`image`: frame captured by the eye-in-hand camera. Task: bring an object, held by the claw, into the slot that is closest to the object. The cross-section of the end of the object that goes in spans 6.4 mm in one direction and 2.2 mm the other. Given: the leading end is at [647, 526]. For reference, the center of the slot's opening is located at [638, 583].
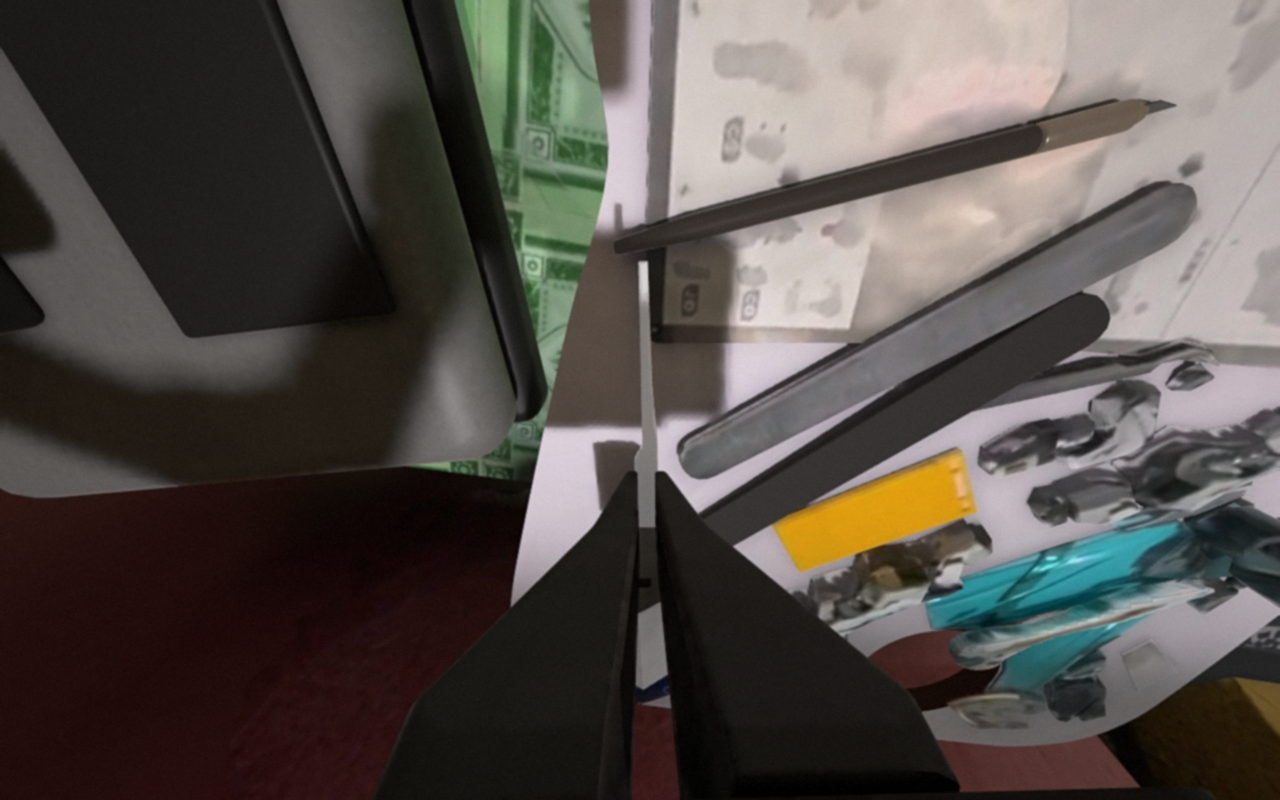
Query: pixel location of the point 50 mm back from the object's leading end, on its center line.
[641, 352]
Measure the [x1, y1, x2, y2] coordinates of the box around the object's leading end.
[636, 523, 658, 528]
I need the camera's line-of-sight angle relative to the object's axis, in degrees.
55°
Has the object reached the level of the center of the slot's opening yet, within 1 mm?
no
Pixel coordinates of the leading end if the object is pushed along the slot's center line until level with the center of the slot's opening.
[649, 582]
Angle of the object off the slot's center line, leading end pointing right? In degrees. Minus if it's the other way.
-1
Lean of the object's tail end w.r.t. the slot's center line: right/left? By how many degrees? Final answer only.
right, 1°
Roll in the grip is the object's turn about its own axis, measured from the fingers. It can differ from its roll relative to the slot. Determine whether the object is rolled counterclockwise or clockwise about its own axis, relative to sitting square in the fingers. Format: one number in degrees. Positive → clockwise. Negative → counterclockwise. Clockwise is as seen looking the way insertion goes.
2
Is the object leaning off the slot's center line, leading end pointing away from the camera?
no
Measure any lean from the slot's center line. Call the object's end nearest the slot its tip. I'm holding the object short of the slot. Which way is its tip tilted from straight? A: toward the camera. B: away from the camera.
A
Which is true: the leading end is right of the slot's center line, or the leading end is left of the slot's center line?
right
